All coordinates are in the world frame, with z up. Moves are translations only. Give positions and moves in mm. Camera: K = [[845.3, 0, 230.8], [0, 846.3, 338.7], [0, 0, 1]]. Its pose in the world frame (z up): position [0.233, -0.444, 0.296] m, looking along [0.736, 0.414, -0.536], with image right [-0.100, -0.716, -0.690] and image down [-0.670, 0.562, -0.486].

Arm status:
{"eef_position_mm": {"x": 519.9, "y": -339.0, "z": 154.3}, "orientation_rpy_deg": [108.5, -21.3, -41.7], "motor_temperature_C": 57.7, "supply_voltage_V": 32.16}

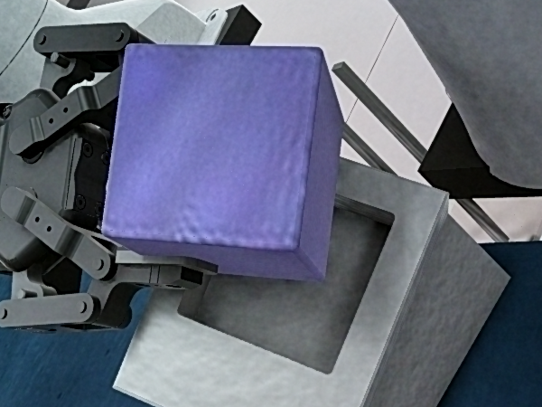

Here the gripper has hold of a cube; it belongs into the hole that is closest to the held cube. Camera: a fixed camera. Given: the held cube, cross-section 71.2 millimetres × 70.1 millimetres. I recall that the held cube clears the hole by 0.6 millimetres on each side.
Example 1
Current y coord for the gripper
-339.0
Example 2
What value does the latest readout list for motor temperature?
57.7 C
